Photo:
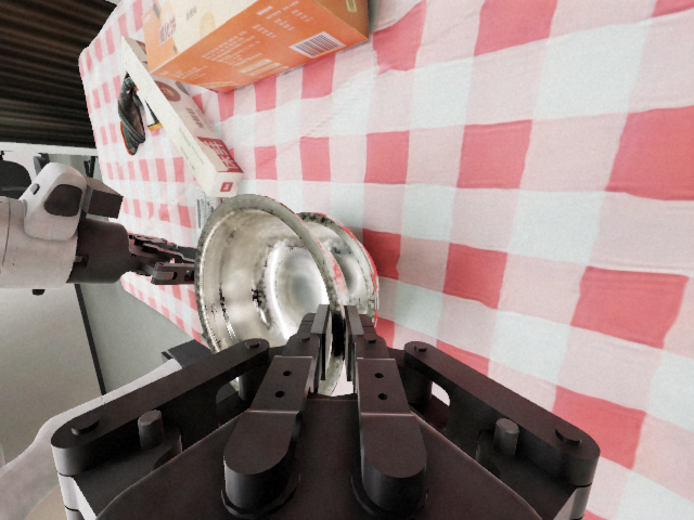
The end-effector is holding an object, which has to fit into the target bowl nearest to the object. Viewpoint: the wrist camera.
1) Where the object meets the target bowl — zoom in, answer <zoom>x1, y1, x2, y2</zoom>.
<zoom>180, 50, 550, 420</zoom>
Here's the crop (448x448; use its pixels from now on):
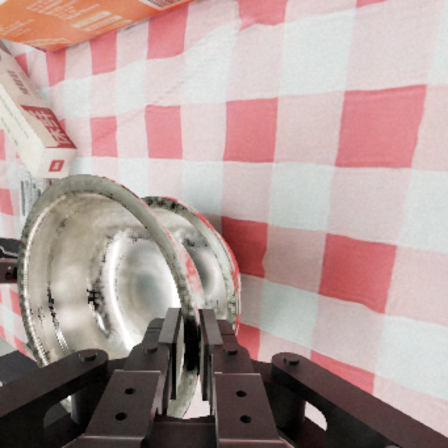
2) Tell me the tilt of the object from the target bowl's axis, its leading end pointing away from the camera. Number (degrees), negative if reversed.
5
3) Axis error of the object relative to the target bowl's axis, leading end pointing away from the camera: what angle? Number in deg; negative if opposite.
5
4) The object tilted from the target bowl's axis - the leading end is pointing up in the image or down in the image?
down
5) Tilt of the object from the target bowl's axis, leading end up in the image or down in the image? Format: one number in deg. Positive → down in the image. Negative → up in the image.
2
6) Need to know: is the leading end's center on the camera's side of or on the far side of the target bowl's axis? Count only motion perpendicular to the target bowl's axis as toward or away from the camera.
camera's side
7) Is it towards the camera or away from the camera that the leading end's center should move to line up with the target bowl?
away
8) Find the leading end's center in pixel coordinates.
(150, 292)
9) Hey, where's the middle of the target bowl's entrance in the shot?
(160, 287)
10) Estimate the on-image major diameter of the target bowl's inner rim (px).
165 px
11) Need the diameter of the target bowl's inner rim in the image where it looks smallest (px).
110 px
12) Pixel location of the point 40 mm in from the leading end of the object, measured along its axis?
(95, 311)
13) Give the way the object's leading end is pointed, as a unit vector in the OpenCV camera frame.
[0.58, -0.14, 0.80]
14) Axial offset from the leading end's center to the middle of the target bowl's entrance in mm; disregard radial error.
36 mm
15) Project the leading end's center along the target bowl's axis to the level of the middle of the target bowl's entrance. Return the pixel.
(191, 277)
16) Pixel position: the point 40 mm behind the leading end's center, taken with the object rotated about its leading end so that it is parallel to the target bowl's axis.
(92, 314)
